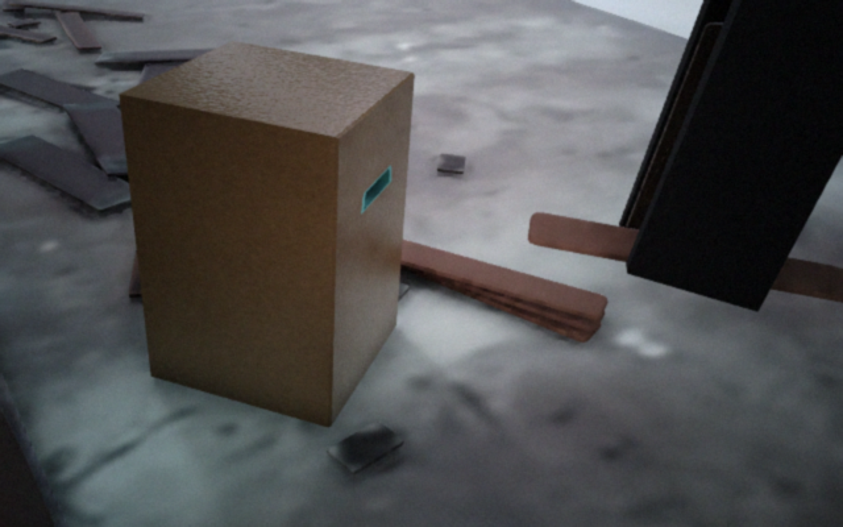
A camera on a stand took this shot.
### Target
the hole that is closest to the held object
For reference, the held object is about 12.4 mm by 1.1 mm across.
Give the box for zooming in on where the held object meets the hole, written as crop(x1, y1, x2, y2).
crop(290, 90, 640, 440)
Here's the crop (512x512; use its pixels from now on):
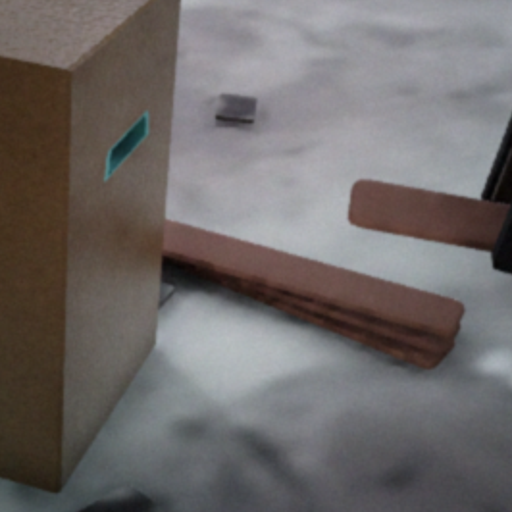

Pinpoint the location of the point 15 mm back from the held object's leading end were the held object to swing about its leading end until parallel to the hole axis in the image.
[455, 221]

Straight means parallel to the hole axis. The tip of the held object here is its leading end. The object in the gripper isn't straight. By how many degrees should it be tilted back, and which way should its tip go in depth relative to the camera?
9°, tip away from the camera

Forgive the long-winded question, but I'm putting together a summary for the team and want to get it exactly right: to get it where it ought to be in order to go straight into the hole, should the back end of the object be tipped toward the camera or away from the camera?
Toward

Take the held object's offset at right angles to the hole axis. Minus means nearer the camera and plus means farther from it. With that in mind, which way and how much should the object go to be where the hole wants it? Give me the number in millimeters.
-7.1 mm

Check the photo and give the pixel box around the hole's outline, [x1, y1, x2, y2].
[108, 116, 145, 175]

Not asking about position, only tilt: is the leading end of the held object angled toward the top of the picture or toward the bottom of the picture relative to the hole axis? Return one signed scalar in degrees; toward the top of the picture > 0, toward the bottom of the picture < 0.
-2

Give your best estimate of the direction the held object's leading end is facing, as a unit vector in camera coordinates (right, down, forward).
[-0.98, -0.19, 0.08]

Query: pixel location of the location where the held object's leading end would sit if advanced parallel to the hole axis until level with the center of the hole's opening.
[140, 154]

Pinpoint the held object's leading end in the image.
[350, 198]

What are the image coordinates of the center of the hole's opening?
[128, 143]

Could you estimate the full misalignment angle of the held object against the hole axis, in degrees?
9°
